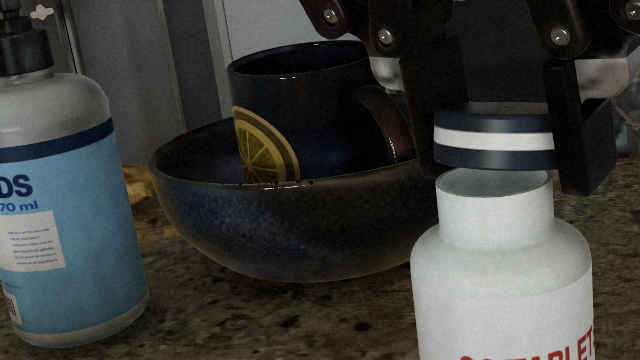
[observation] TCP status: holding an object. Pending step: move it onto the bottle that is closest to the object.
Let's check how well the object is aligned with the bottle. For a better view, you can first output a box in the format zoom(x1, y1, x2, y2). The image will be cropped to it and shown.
zoom(370, 0, 640, 270)
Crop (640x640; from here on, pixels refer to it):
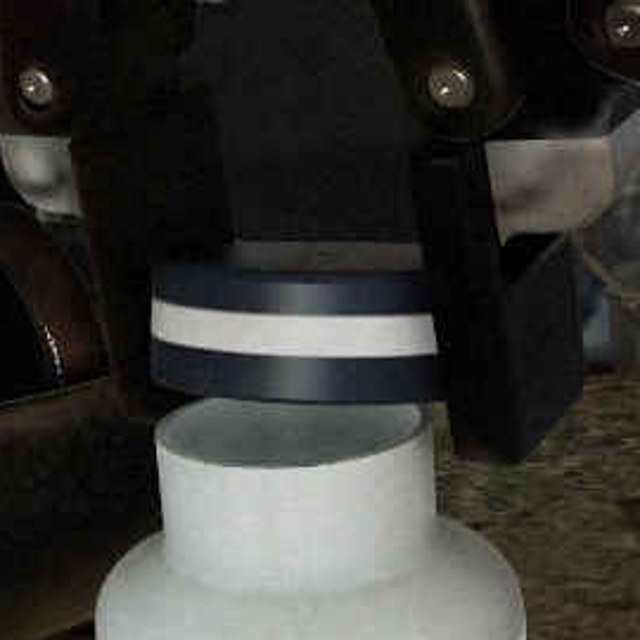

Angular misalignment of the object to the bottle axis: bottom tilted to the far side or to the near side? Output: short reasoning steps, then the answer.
Bottom at x=321, y=378
10 mm back along its center line: x=324, y=293
If it were straight, that would be at x=316, y=295
The difference has a component of 3.3 px to the far side
At about 2.22 px/mm, that's 3.3 / 2.22 = 1.5 mm
Its tail end leans asin(1.5 / 10) = 9° that way, so its bottom points to the near side
Final answer: near side

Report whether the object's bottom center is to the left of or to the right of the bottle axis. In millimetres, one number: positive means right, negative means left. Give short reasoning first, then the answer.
Bottom at x=321, y=378, bottle at x=291, y=422
Gap along the axis ≈ 4.2 mm
Pushed straight on, it lands at x=323, y=412
Its miss has a component of 33.5 px right
Scale that way ≈ 8.73 px/mm
Offset = 33.5 / 8.73 = 3.8 mm
Final answer: 3.8

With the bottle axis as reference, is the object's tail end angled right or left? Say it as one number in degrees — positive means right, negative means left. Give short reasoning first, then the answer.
Bottom at x=321, y=378
10 mm back along its center line: x=324, y=293
If it were straight, that would be at x=316, y=295
The difference has a component of 8.0 px right
At about 8.86 px/mm, that's 8.0 / 8.86 = 0.9 mm
Its tail end leans asin(0.9 / 10) = 5° that way, so its bottom points left
Final answer: 5
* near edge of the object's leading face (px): x=327, y=406
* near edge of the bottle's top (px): x=292, y=468
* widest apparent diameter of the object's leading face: 349 px
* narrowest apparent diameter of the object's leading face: 52 px
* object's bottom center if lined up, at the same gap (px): x=288, y=387
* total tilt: 10 degrees
